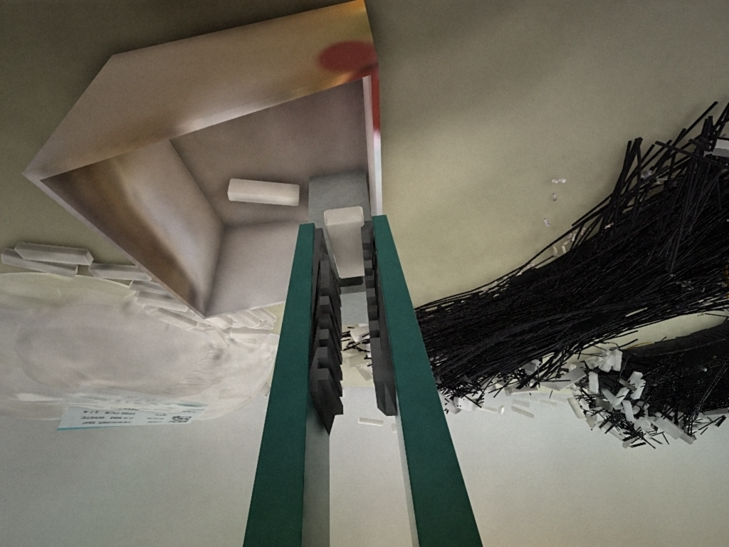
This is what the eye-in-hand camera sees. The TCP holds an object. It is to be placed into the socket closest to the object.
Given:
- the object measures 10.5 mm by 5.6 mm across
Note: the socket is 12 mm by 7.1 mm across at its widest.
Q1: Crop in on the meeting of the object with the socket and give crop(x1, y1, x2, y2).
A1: crop(280, 170, 410, 300)
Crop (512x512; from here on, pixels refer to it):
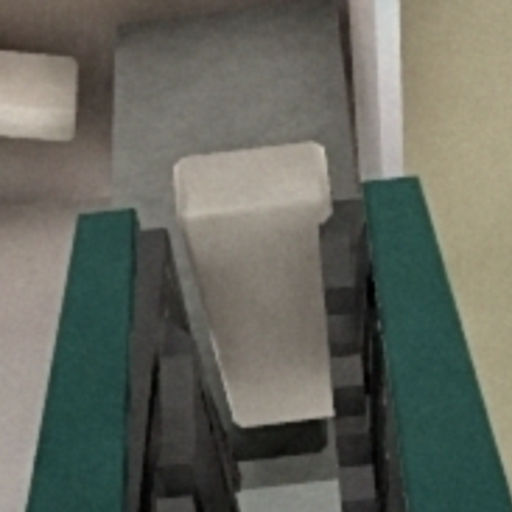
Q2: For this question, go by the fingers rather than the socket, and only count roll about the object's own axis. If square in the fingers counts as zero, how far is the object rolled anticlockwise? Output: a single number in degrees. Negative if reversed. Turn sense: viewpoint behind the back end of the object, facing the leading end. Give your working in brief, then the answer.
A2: Across its leading end, its midline runs from [233, 404] to [348, 389]
Square in the fingers, that would run from [233, 403] to [348, 390]
So it's rolled about 1° anticlockwise
Answer: 1
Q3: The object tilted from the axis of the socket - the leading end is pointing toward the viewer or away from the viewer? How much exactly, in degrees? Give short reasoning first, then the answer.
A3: Leading end at [290, 397]
30 mm back along its center line: [254, 195]
If it were straight, that would be at [242, 166]
The difference has a component of 30.1 px toward the viewer
At about 10.71 px/mm, that's 30.1 / 10.71 = 2.8 mm
Its back end leans asin(2.8 / 30) = 5° that way, so its leading end points away from the viewer
Answer: 5 degrees away
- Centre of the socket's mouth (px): [265, 427]
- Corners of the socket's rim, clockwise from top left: [203, 403], [323, 389], [329, 451], [205, 465]
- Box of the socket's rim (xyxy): [203, 389, 329, 465]
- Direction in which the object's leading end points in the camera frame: [0.05, 0.45, 0.89]
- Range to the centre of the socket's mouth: 11.8 cm
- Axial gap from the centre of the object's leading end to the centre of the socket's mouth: 7.4 mm
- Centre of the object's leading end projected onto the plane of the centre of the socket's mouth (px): [299, 438]
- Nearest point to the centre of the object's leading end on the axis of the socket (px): [254, 385]
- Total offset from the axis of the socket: 3.7 mm
